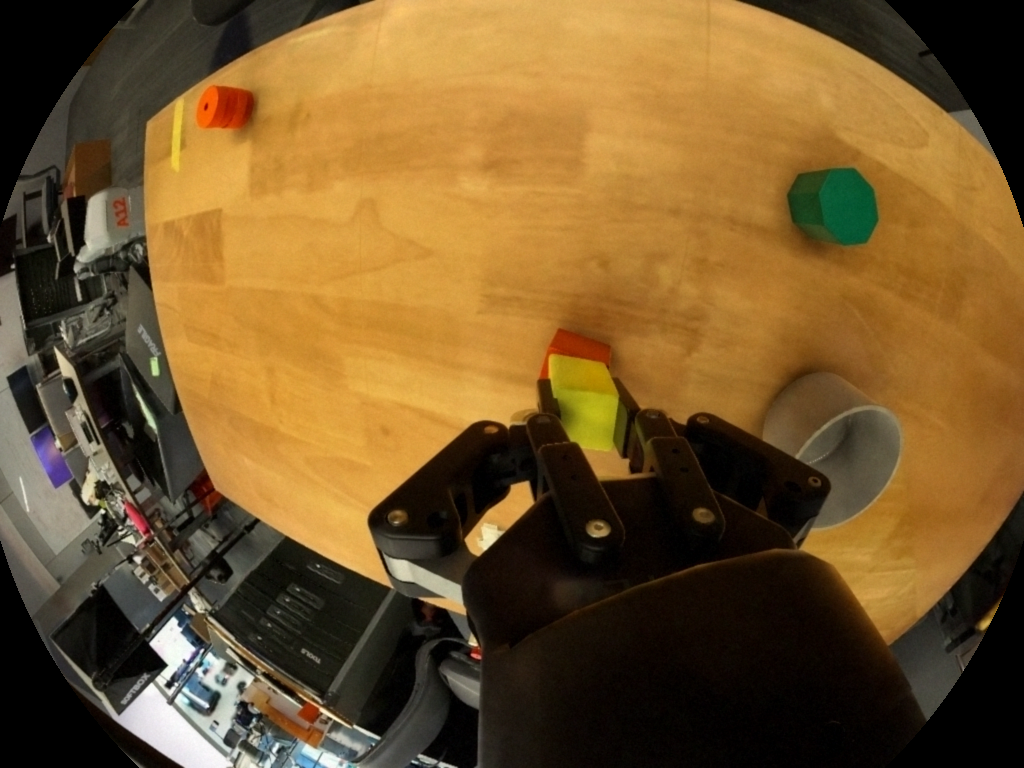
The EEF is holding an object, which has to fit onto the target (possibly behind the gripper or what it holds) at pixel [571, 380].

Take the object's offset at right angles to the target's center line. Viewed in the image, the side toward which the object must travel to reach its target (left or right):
Left
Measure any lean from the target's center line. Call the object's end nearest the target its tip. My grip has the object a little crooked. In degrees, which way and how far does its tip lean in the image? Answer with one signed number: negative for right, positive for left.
14.0°
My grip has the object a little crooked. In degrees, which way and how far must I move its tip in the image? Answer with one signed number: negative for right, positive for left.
-14.0°
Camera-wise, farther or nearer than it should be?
Nearer
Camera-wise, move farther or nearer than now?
Farther
